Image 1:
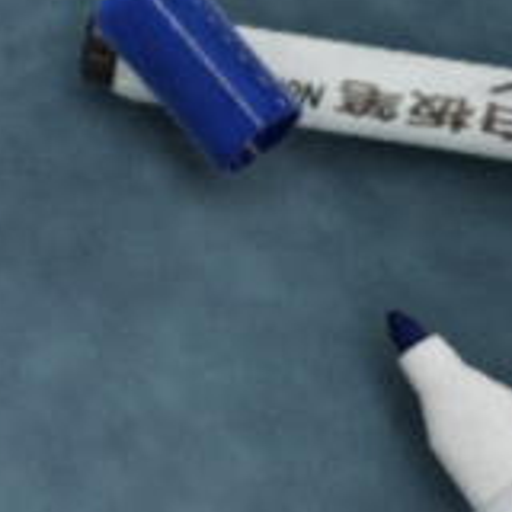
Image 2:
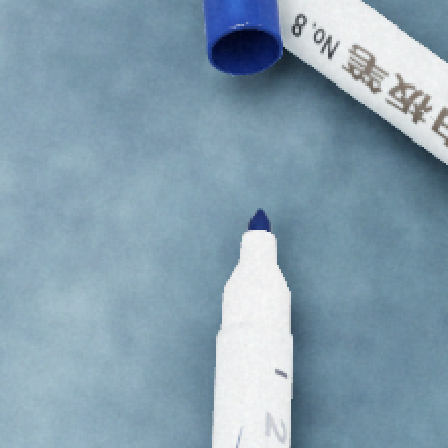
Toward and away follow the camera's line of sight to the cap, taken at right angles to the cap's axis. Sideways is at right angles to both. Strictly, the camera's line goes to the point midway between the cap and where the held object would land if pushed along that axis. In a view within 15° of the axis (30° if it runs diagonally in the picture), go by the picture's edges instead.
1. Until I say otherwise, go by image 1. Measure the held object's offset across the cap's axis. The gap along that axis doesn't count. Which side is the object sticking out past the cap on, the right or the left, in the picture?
left
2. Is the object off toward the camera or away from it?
away
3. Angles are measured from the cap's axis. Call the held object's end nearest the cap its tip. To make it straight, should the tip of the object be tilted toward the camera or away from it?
The tip should be tilted 10° toward the camera.
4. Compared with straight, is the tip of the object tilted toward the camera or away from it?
The tip is tilted 10° away from the camera.
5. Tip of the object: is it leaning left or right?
Right.
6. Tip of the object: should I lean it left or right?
Left.
